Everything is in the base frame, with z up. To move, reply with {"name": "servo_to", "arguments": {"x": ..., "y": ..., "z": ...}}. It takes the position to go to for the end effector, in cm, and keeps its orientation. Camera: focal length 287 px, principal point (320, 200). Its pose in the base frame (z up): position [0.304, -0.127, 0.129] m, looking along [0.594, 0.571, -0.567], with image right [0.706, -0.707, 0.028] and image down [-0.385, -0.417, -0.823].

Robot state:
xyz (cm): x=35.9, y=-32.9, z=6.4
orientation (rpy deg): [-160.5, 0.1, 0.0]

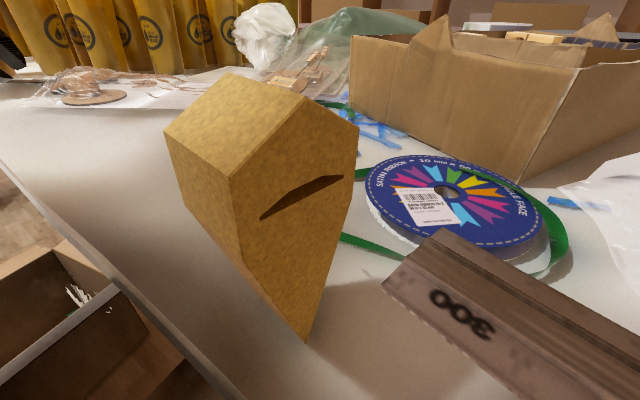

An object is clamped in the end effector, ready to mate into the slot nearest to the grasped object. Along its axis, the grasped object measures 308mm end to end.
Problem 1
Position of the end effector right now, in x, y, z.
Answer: x=35.9, y=-32.9, z=6.4
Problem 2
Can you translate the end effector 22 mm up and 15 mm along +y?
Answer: {"name": "servo_to", "arguments": {"x": 35.9, "y": -31.4, "z": 8.6}}
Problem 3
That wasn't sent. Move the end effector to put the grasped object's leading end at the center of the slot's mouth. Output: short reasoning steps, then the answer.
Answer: Now at x=35.9, y=-32.9, z=6.4
Move by x=-1.0, y=3.2, z=0.8
x: 35.9 - 1.0 = 34.9
y: -32.9 + 3.2 = -29.7
z: 6.4 + 0.8 = 7.2
Final answer: {"name": "servo_to", "arguments": {"x": 34.9, "y": -29.7, "z": 7.2}}
